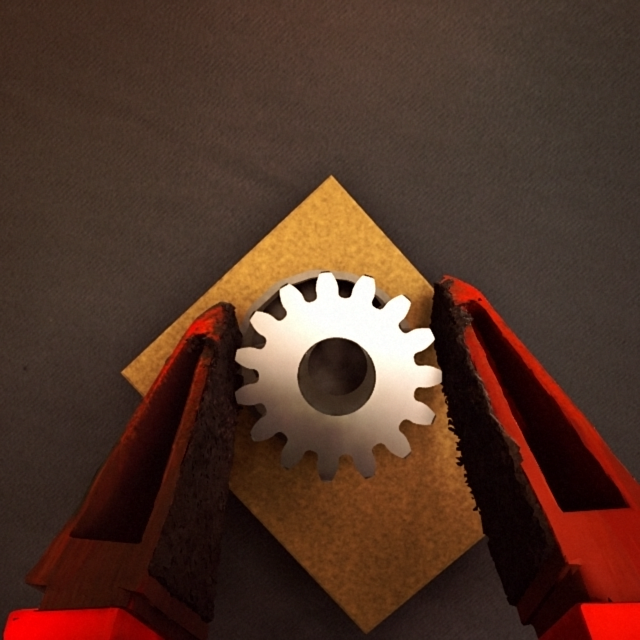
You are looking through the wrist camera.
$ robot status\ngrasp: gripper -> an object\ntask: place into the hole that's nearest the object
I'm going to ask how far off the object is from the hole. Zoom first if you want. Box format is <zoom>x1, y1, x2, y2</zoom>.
<zoom>160, 170, 530, 540</zoom>
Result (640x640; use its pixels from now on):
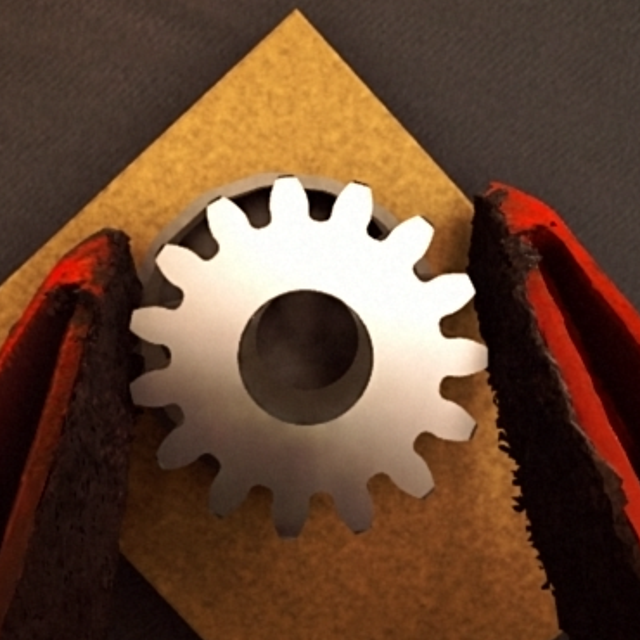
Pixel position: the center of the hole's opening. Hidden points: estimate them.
[283, 330]
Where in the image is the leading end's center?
[307, 338]
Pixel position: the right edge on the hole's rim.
[429, 331]
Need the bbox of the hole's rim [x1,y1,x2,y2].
[141, 185, 429, 471]
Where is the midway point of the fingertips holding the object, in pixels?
[300, 269]
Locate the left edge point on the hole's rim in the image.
[138, 329]
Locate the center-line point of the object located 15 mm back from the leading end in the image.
[306, 348]
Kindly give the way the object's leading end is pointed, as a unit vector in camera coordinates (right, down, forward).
[0.05, 0.01, 1.00]
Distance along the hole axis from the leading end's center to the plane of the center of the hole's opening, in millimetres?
Hard to tell from nearly end-on: about 0 to 7 mm. A look from the side would settle it.
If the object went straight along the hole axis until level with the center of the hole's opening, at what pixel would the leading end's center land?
[307, 336]
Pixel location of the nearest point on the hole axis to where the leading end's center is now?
[283, 332]
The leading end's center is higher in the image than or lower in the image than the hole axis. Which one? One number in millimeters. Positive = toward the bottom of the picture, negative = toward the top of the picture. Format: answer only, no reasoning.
0.8
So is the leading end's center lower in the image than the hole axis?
Yes
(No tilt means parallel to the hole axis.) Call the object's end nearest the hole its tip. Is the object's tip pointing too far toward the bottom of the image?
Yes
